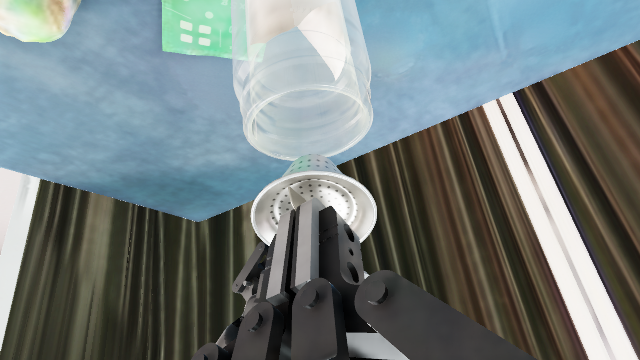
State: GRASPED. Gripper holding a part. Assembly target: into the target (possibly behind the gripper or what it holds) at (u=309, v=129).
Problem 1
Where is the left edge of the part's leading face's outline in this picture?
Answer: (287, 175)

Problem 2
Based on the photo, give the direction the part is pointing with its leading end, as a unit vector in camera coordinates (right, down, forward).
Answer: [-0.04, -0.66, 0.75]

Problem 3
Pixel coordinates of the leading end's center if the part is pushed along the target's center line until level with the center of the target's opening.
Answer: (308, 139)

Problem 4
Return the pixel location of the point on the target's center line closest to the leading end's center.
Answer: (314, 164)

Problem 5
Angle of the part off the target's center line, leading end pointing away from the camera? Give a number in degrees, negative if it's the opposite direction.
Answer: 22

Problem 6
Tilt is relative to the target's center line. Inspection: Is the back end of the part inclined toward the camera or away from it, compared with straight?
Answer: The back end is inclined 22° toward the camera.

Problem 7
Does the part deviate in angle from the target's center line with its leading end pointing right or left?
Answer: right

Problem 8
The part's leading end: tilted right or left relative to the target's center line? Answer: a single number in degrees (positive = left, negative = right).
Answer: -3

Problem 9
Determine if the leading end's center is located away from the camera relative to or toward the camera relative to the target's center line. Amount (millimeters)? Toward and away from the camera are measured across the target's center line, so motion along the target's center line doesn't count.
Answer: away, 7.4 mm

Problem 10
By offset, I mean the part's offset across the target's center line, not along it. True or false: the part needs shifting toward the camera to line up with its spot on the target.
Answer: True

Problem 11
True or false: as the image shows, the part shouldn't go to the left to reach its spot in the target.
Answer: True

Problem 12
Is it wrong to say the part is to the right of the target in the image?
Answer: Yes
